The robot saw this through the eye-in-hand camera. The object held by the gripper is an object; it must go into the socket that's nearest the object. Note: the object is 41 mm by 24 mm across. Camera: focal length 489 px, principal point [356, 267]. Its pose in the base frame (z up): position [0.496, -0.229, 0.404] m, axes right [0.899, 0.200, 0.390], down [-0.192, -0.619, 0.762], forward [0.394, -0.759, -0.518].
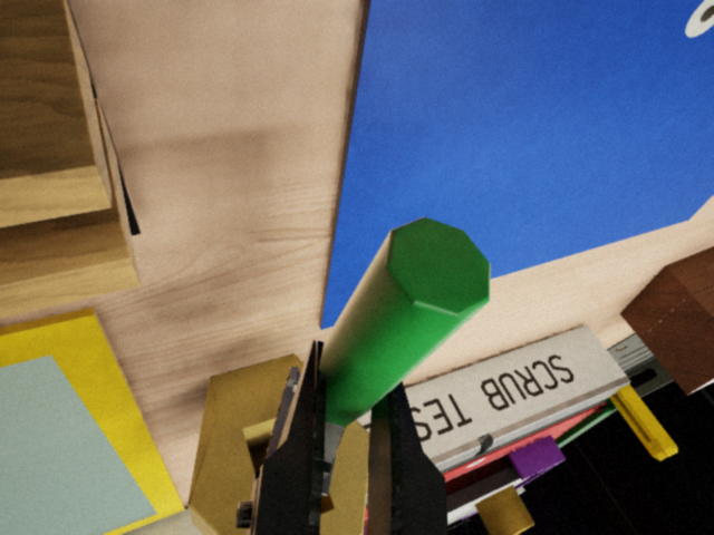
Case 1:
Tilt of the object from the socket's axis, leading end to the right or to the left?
Left

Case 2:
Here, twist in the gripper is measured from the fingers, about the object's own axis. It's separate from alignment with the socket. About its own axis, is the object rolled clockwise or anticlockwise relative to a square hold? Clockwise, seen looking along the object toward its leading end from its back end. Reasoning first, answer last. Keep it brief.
Across its leading end, its midline runs from [275, 420] to [337, 437]
Square in the fingers, that would run from [274, 426] to [338, 432]
So it's rolled about 10° clockwise
Answer: Clockwise

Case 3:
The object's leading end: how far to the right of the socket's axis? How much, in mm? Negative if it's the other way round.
2.7

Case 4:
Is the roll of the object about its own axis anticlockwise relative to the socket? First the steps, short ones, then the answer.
Across its leading end, its midline runs from [275, 420] to [337, 437]
Matched to the socket, that would run from [275, 439] to [336, 419]
So it's rolled about 33° clockwise
Answer: No

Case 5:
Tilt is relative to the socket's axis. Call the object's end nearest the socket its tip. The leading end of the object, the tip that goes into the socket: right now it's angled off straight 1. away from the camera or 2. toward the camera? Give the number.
1

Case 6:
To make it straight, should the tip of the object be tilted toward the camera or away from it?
The tip should be tilted 5° toward the camera.

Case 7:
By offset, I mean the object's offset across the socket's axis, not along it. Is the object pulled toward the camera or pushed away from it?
pushed

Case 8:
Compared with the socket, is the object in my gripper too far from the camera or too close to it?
It's too far from the camera.

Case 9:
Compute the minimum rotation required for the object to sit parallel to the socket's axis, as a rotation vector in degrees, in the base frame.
[-8, 0, 3]

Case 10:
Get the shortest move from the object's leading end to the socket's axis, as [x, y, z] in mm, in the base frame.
[-5.8, 0.0, 3.2]

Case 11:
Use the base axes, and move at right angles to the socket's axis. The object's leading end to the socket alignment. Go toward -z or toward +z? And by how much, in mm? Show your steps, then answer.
Move to the right ≈ -2.7 mm, along [0.80, 0.00, 0.60]
Move further from the camera ≈ -6.0 mm, along [0.60, 0.00, -0.80]
z: -2.7 × 0.6 + -6.0 × -0.8 = 3.2 mm
Answer: +z, 3.2 mm

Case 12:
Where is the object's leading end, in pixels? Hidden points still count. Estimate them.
[306, 429]

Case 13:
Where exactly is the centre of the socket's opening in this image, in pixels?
[287, 467]

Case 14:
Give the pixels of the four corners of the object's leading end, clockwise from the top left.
[289, 368], [348, 385], [325, 497], [258, 479]

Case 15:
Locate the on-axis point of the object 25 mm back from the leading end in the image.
[322, 409]

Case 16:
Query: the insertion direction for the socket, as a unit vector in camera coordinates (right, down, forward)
[-0.20, 0.62, 0.76]

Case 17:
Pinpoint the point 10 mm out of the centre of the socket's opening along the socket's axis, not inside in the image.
[289, 459]

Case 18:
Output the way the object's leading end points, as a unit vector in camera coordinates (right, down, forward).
[-0.29, 0.52, 0.80]

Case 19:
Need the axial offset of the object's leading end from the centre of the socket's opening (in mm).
28.7 mm

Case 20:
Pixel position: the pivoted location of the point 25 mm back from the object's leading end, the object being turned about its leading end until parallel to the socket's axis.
[316, 401]

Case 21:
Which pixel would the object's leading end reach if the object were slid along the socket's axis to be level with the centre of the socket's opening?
[298, 454]
